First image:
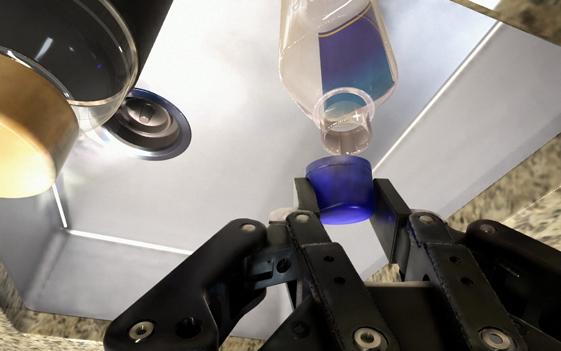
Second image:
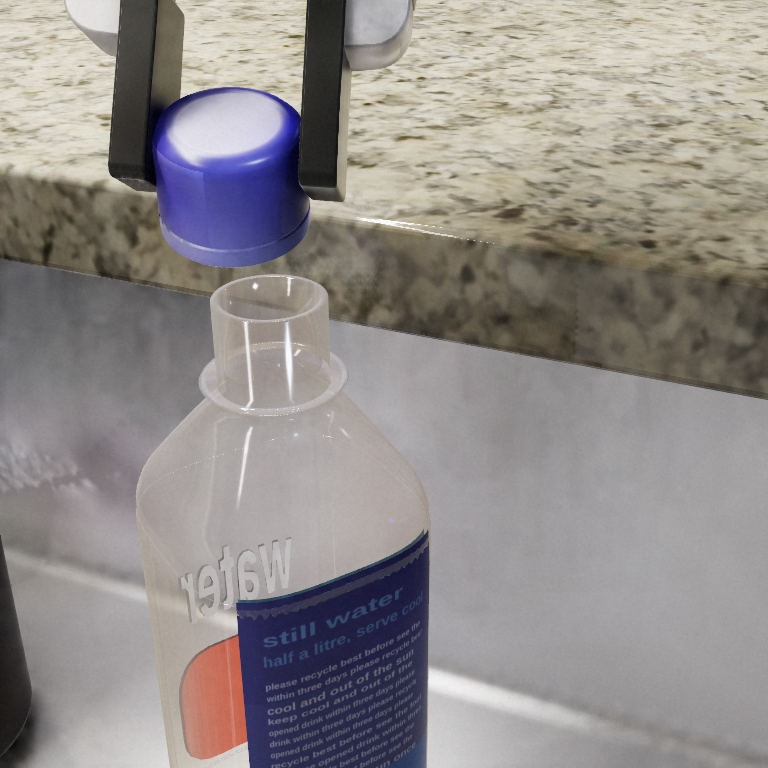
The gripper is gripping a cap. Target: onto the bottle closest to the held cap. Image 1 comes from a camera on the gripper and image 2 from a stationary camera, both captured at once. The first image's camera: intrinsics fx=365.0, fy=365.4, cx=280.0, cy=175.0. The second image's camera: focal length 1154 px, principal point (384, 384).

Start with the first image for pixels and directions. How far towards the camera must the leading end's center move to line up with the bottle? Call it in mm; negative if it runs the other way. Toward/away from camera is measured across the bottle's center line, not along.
0.6
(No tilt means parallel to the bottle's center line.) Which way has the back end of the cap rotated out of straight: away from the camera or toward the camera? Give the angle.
Away from the camera, 17°
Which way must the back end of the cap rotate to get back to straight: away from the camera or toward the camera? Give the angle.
Toward the camera, 17°
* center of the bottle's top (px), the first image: (346, 139)
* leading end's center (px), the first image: (337, 169)
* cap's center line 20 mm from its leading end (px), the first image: (341, 210)
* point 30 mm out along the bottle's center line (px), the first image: (352, 187)
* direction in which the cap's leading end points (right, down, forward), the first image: [-0.02, -0.92, 0.39]
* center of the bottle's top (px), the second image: (269, 297)
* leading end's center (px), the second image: (236, 220)
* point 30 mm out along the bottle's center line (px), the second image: (261, 162)
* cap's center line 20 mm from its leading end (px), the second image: (228, 137)
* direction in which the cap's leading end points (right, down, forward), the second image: [-0.02, 0.70, 0.71]
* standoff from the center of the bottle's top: 18.1 mm
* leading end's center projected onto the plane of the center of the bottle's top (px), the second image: (241, 300)
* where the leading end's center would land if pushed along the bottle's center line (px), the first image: (334, 141)
